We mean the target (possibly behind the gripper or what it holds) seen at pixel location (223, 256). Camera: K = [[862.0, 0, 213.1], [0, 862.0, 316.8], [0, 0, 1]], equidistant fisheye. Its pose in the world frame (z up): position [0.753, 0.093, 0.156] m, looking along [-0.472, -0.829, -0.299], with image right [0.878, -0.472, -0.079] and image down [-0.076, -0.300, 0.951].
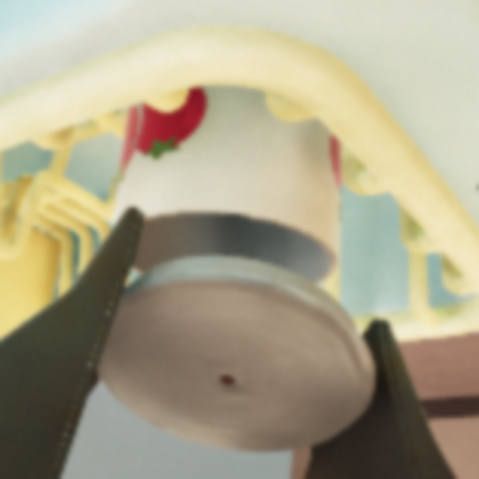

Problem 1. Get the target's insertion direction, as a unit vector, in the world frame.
[0.00, 0.00, -1.00]

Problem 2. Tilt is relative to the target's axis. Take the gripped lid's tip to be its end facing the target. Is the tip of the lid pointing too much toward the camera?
No

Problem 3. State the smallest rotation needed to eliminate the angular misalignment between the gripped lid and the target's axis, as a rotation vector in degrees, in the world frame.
[22, -5, 0]

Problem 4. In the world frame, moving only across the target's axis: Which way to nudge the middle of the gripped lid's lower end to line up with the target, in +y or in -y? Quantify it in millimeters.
-y, 15.9 mm

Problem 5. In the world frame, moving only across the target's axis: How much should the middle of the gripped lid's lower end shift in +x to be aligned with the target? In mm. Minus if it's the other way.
-12.7

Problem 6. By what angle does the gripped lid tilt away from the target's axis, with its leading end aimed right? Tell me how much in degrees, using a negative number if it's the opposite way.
6

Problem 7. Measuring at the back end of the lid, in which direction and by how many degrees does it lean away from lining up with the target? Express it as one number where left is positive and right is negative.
+6°

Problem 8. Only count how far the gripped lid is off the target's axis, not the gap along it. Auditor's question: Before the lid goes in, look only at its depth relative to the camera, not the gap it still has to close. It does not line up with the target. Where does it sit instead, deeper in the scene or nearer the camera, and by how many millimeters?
Nearer the camera, 20.1 mm

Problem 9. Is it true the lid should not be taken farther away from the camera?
No
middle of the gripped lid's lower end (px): (236, 342)
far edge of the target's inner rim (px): (221, 292)
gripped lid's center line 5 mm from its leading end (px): (231, 366)
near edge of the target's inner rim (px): (225, 212)
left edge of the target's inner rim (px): (115, 249)
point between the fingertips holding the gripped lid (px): (255, 293)
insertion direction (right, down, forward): [0.08, -0.95, 0.30]
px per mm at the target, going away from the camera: 1.9
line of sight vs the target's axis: 69°
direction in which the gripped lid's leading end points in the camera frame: [0.17, -0.76, 0.62]
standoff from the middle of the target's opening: 22.7 mm
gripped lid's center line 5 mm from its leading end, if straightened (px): (234, 372)
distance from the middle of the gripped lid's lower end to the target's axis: 20.4 mm
